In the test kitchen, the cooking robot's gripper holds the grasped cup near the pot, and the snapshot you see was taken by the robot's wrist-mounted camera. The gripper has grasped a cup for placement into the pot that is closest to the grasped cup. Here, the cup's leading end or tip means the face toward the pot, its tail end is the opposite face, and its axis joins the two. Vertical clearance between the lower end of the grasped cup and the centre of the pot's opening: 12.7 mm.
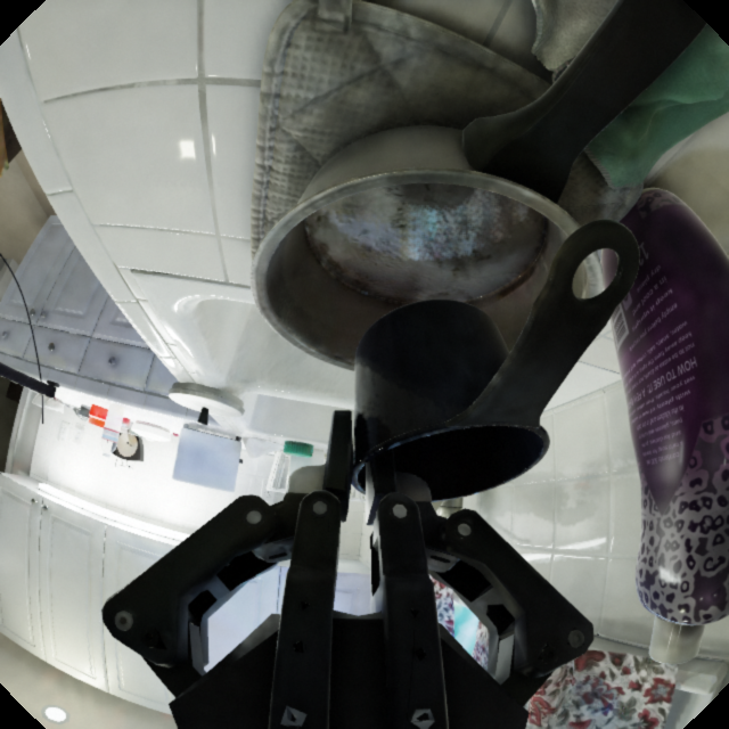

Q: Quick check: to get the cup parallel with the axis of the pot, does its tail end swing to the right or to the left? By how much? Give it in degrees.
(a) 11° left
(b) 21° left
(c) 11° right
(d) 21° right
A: a

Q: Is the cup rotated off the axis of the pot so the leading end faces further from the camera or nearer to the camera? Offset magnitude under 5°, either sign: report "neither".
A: further

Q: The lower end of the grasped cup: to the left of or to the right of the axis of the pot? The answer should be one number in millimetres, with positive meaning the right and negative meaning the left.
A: 0

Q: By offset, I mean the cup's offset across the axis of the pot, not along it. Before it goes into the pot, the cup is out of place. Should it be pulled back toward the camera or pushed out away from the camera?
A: Pulled back

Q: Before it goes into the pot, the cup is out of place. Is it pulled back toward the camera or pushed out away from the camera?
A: Pushed out

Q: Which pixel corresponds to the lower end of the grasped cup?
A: x=428, y=352

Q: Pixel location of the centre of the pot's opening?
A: x=428, y=318

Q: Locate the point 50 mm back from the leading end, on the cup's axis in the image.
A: x=447, y=447

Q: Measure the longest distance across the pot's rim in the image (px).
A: 329 px

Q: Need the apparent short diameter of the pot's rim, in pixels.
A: 196 px

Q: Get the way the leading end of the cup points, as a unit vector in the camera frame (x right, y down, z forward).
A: [-0.04, -0.77, 0.64]

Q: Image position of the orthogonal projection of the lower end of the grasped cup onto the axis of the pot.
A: x=428, y=342

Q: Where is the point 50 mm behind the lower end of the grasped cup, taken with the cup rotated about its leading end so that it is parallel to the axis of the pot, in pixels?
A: x=424, y=457

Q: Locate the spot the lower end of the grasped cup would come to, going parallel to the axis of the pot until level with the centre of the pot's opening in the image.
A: x=428, y=329

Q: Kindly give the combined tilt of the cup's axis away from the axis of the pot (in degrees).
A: 19°
